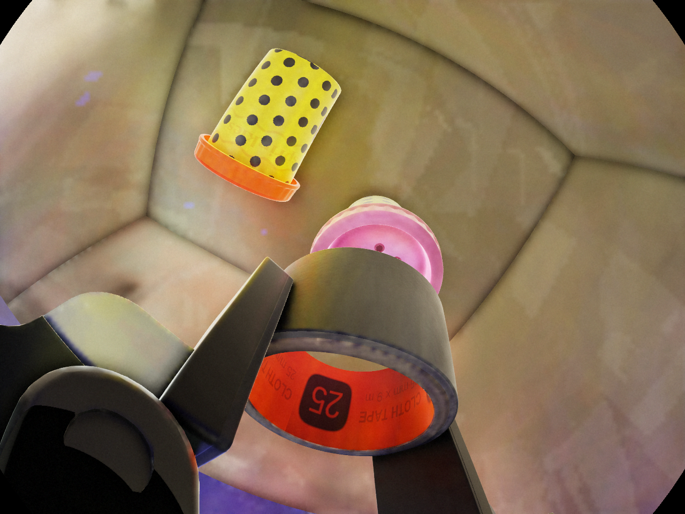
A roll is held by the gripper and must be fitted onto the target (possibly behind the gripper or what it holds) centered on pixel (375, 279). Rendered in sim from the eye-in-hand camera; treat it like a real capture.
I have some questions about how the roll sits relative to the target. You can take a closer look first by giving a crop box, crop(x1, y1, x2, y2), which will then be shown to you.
crop(140, 124, 530, 514)
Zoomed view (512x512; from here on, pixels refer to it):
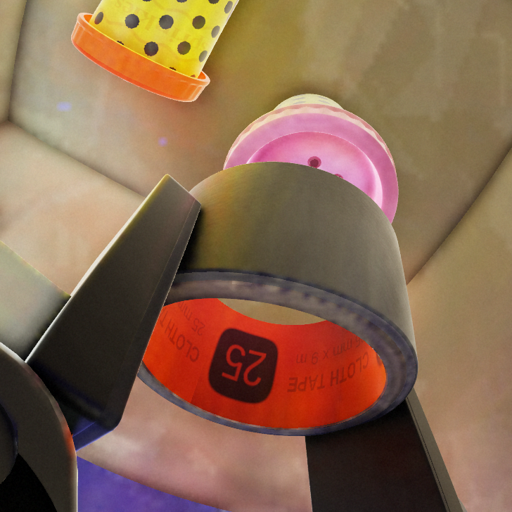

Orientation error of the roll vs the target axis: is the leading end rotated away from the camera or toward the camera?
Toward

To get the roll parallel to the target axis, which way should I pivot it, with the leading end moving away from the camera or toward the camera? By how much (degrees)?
4° away

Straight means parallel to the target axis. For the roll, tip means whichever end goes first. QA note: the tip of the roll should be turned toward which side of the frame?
Left

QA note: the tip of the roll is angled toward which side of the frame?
Right

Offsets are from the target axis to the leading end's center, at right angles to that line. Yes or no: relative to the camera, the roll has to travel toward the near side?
No

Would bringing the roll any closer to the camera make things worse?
Yes

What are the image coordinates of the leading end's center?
(280, 265)

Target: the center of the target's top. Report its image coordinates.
(309, 203)

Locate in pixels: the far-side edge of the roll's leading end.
(278, 334)

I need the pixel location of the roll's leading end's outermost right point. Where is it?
(396, 275)

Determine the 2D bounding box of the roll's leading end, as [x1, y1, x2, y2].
[170, 160, 399, 335]

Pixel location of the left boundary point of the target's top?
(218, 198)

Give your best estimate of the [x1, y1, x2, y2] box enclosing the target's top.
[219, 115, 398, 274]

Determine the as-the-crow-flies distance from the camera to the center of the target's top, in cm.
9.9 cm

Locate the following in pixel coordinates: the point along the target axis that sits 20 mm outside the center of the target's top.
(308, 247)

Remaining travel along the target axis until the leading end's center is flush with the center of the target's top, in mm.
30.8 mm

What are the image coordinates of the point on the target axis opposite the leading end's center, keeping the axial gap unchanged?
(307, 278)

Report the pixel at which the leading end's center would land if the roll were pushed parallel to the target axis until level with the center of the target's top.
(289, 193)
